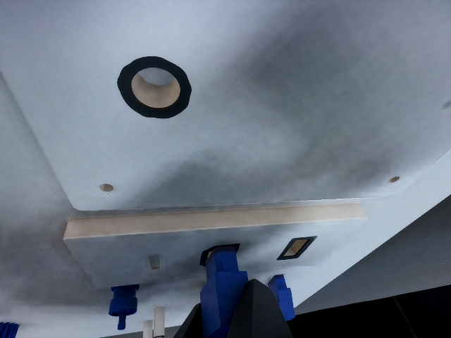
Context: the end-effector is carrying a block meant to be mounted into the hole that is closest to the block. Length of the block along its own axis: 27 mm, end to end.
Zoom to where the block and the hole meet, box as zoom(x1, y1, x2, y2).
zoom(140, 178, 300, 338)
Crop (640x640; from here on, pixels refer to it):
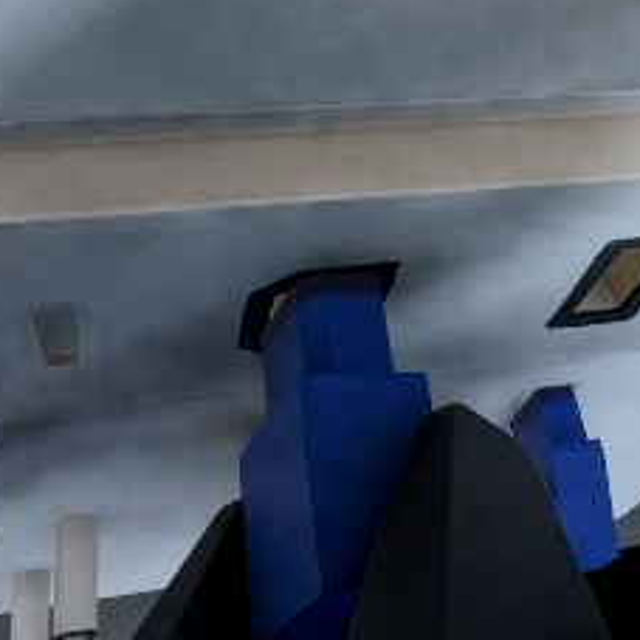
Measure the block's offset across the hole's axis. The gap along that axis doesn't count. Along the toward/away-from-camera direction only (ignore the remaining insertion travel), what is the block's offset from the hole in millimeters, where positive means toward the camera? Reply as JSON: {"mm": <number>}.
{"mm": 8.8}
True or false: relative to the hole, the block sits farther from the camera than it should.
False
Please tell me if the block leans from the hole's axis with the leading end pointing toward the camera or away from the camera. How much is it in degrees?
1° away
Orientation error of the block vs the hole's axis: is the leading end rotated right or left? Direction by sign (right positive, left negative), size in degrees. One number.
1
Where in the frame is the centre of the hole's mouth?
(313, 315)
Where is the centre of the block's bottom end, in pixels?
(314, 310)
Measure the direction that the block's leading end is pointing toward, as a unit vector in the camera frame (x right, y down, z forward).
[-0.14, -0.73, 0.67]
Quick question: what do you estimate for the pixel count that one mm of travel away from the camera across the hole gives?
3.5
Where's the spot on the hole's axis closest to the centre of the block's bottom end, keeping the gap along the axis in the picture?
(317, 342)
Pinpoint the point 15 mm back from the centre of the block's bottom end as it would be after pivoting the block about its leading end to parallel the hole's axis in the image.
(337, 468)
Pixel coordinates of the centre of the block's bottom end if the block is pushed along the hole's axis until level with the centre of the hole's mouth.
(310, 282)
